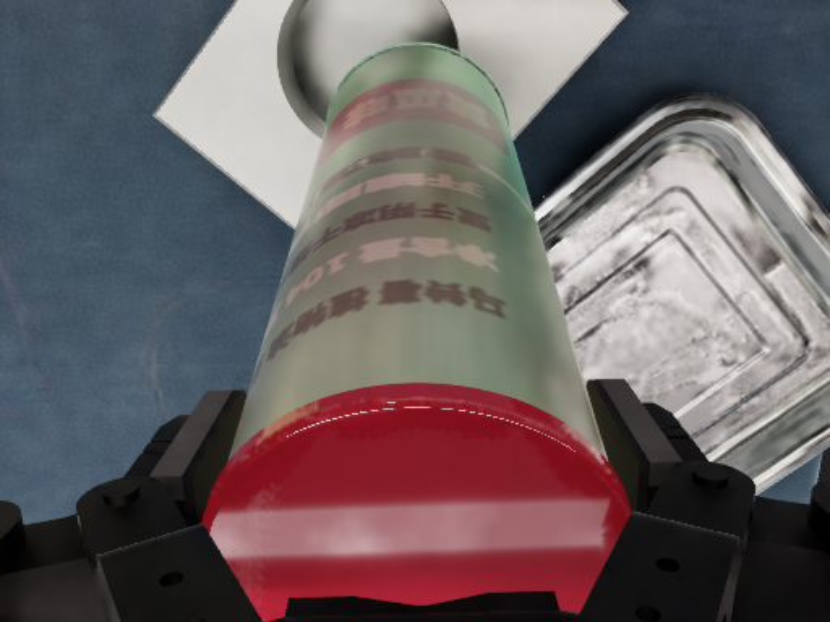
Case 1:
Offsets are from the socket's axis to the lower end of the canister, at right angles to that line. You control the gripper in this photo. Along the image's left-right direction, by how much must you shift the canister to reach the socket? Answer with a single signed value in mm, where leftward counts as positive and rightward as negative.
+18.6 mm
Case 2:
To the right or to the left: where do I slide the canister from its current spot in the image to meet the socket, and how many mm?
To the left, 18.6 mm
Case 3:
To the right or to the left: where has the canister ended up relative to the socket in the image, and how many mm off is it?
To the right, 18.6 mm
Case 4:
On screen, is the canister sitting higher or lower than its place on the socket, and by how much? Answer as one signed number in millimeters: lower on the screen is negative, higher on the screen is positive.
-25.8 mm
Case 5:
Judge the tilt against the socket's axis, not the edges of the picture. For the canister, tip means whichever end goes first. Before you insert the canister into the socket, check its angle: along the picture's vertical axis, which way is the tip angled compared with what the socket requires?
Up
